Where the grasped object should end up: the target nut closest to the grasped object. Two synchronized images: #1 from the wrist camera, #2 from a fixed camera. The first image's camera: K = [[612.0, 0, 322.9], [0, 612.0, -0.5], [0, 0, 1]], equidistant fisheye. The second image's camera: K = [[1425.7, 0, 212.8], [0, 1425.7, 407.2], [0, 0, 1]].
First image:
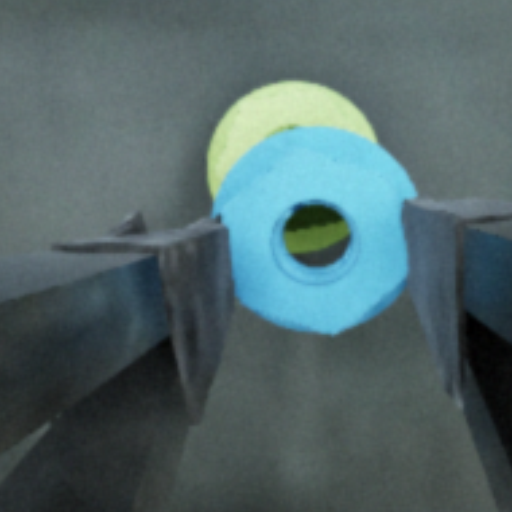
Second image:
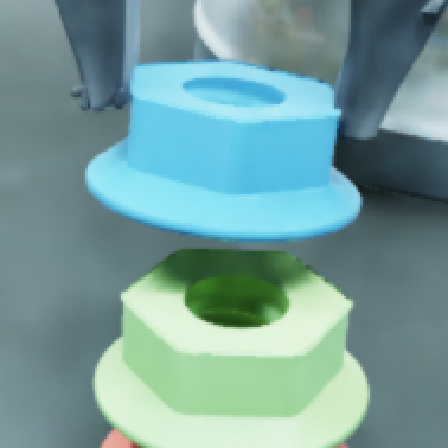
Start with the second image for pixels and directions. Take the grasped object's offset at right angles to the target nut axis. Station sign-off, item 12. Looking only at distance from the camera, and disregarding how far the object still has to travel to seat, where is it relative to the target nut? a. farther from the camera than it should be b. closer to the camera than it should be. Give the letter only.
a

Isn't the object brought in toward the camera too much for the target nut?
No

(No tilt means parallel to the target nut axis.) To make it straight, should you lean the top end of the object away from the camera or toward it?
toward

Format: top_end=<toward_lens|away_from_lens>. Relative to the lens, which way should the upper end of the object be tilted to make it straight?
top_end=toward_lens

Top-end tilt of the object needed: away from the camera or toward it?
The top end needs tilting 7° toward the camera.

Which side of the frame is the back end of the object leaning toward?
Right

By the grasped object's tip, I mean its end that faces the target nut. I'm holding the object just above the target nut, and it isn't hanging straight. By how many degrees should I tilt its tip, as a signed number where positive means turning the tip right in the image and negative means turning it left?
3°

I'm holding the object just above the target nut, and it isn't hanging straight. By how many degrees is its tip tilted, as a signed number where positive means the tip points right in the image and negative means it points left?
-3°

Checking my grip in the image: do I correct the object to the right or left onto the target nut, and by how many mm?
Right, 2.4 mm
